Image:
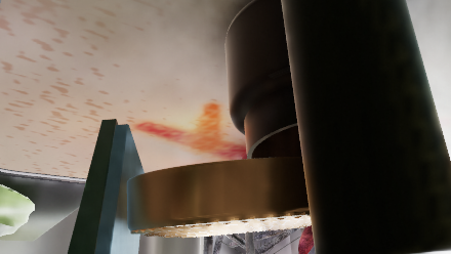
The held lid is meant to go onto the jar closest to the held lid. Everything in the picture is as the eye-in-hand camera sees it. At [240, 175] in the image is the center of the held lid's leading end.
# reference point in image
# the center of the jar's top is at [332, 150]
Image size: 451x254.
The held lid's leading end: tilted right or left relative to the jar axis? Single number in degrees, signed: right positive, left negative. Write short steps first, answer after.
Leading end at [240, 175]
10 mm back along its center line: [243, 215]
If it were straight, that would be at [243, 214]
The difference has a component of 0.9 px left
At about 4.08 px/mm, that's 0.9 / 4.08 = 0.2 mm
Its tail end leans asin(0.2 / 10) = 1° that way, so its leading end points right
=> +1

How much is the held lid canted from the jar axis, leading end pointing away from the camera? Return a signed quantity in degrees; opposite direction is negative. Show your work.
Leading end at [240, 175]
10 mm back along its center line: [243, 215]
If it were straight, that would be at [243, 214]
The difference has a component of 2.1 px farther from the camera
At about 1.06 px/mm, that's 2.1 / 1.06 = 2.0 mm
Its tail end leans asin(2.0 / 10) = 12° that way, so its leading end points closer to the camera
=> -12

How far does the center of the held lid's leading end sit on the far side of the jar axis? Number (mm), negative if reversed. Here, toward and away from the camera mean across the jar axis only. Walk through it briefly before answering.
Leading end at [240, 175], jar at [332, 150]
Gap along the axis ≈ 6.8 mm
Pushed straight on, it lands at [238, 149]
Its miss has a component of 11.8 px closer to the camera
Scale that way ≈ 1.34 px/mm
Offset = 11.8 / 1.34 = 8.8 mm
=> -8.8
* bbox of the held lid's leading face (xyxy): [126, 156, 350, 187]
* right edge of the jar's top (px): [418, 140]
